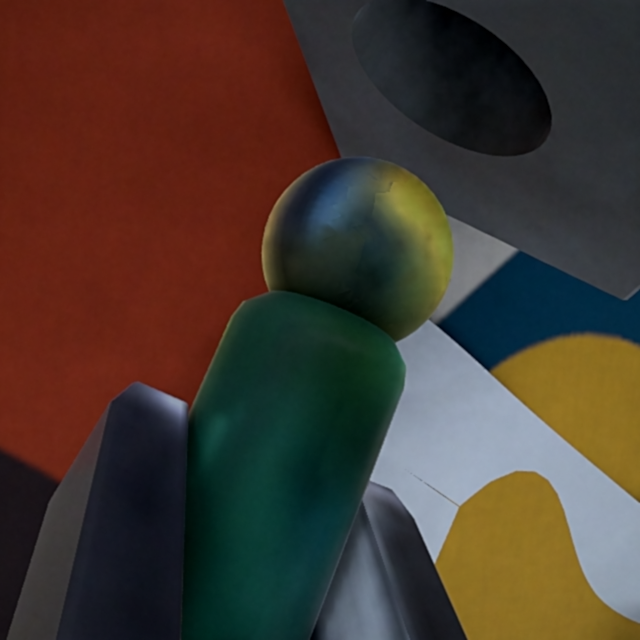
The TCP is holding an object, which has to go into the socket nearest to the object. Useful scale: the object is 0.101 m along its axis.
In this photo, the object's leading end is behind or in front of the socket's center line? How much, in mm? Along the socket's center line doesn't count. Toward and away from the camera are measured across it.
0 mm

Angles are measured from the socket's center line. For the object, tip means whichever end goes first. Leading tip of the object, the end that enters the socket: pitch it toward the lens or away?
Toward the lens

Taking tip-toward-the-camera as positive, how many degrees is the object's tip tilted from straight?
-6 degrees

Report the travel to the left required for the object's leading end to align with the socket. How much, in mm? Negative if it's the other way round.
0

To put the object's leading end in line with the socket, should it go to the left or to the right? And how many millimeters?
0 mm

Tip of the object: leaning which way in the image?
Left

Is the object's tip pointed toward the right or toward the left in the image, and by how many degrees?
Toward the left, 9°
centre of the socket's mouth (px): x=446, y=86
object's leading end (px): x=391, y=172
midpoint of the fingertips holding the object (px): x=248, y=490
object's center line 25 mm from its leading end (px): x=324, y=336
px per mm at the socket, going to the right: 7.1
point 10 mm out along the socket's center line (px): x=410, y=144
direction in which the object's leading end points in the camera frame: [0.37, -0.91, 0.17]
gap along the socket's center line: 15 mm
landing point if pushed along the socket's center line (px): x=444, y=86
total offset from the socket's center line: 1 mm
